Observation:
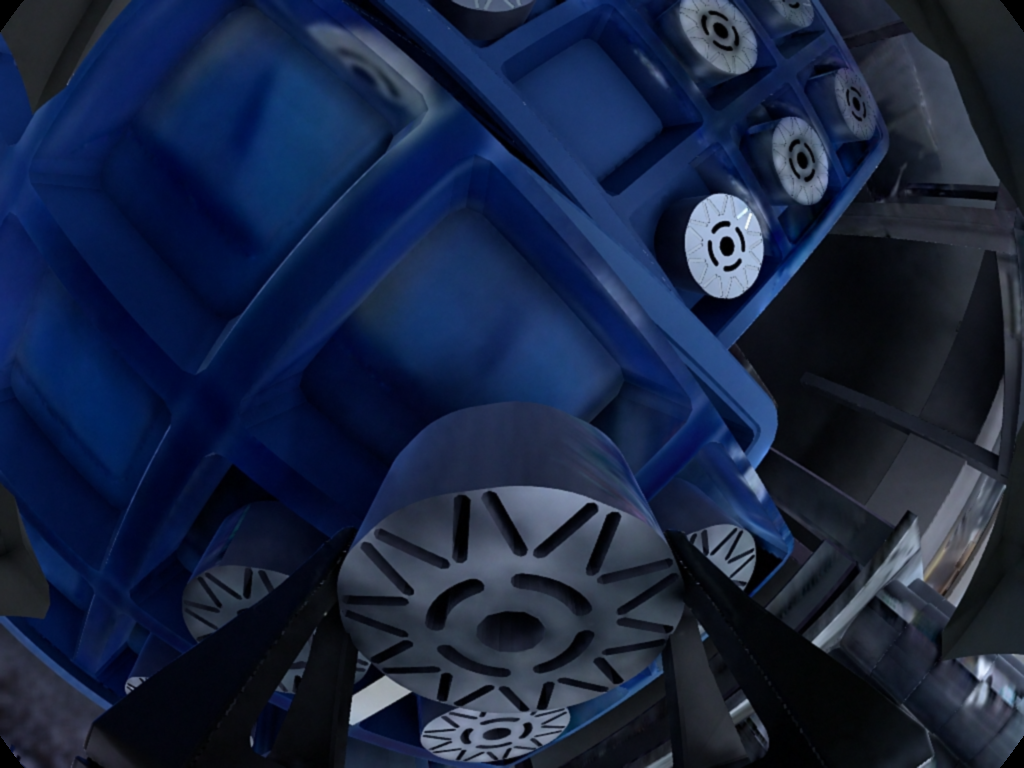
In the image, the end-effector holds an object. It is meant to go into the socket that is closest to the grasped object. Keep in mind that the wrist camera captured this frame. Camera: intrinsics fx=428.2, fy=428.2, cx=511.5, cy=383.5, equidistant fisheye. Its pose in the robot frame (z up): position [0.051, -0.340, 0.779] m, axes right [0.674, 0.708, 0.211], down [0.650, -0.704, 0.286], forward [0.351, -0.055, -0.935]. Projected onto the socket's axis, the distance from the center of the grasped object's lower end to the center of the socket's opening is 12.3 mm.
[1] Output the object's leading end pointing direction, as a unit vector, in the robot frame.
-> [0.14, 0.16, -0.98]

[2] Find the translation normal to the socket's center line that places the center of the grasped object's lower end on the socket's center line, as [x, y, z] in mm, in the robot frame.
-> [-25.0, 16.1, 0.0]

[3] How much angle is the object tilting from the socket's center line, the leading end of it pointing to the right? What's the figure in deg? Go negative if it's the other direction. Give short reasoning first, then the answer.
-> Leading end at (510,523)
30 mm back along its center line: (510,598)
If it were straight, that would be at (537,595)
The difference has a component of 26.1 px to the left
At about 4.35 px/mm, that's 26.1 / 4.35 = 6.0 mm
Its tail end leans asin(6.0 / 30) = 12° that way, so its leading end points to the right
Answer: 12

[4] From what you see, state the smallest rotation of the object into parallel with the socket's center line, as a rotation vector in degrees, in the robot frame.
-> [-9, 8, 0]

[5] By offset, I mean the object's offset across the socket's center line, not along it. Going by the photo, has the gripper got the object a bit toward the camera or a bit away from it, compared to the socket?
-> A bit away from the camera, 29.5 mm.

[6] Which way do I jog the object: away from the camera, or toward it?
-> toward

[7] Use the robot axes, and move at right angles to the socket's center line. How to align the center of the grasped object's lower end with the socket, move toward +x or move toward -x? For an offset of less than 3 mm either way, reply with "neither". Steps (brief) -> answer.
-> Move to the right ≈ 3.4 mm, along [0.44, 0.90, 0.00]
Move further from the camera ≈ -29.5 mm, along [0.90, -0.44, 0.00]
x: 3.4 × 0.44 + -29.5 × 0.9 = -25.1 mm
Answer: -x

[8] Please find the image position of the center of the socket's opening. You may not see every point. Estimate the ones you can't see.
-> (481,415)

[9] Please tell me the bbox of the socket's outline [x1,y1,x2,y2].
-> [229, 143, 698, 602]

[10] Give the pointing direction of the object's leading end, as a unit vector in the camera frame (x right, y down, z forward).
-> [0.00, -0.30, 0.95]

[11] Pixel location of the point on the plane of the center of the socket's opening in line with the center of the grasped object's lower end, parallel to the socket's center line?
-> (502,501)
